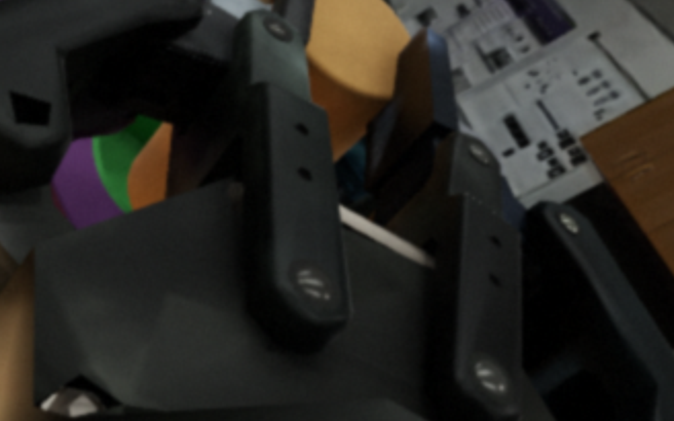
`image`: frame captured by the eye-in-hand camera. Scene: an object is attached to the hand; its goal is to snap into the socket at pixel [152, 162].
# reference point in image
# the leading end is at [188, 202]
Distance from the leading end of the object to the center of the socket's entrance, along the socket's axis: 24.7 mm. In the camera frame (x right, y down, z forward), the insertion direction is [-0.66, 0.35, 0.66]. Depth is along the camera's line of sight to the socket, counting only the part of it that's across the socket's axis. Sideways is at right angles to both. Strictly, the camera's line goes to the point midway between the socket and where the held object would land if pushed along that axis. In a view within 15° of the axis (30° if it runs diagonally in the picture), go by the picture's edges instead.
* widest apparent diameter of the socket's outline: 130 px
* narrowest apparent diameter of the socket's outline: 89 px
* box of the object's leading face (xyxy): [125, 145, 247, 264]
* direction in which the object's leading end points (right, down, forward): [-0.48, 0.53, 0.70]
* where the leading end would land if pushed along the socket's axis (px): [134, 230]

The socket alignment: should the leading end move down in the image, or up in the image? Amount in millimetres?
up, 15.6 mm

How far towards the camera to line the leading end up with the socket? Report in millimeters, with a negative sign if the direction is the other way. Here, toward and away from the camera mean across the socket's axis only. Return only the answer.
-20.8

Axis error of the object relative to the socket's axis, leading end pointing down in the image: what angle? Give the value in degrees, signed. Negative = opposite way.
14

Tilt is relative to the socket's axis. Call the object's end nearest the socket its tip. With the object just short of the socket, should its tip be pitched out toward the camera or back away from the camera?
Out toward the camera

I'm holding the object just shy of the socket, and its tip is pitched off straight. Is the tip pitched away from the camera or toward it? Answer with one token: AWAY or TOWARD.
AWAY
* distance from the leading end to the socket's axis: 26.0 mm
